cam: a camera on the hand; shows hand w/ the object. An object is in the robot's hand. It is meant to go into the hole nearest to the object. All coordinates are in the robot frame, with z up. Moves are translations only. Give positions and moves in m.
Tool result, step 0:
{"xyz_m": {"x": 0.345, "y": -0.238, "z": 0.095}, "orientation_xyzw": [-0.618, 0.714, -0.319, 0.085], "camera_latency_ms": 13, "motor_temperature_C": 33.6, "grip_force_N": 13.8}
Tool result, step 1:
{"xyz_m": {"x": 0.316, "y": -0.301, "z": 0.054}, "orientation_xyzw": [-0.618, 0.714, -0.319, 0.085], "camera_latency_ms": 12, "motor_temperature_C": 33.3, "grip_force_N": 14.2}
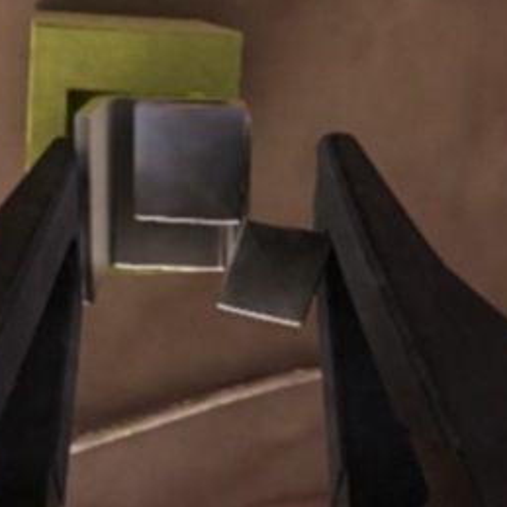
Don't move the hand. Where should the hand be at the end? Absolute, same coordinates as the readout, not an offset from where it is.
{"x": 0.316, "y": -0.301, "z": 0.054}
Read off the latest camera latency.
12 ms
